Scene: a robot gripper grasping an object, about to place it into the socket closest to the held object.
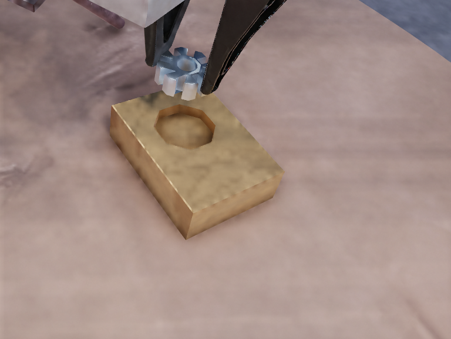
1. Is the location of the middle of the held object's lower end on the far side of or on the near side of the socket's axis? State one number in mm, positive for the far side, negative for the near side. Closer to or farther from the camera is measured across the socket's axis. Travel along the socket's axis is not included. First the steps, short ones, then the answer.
Leading end at (183, 81), socket at (185, 126)
Gap along the axis ≈ 25.4 mm
Pushed straight in, it lands at (176, 114)
Its miss has a component of 10.1 px to the far side
Scale that way ≈ 1.15 px/mm
Offset = 10.1 / 1.15 = 8.8 mm
=> 8.8
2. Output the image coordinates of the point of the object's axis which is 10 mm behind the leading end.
(185, 67)
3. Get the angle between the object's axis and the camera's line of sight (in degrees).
51
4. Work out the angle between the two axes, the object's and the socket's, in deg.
0
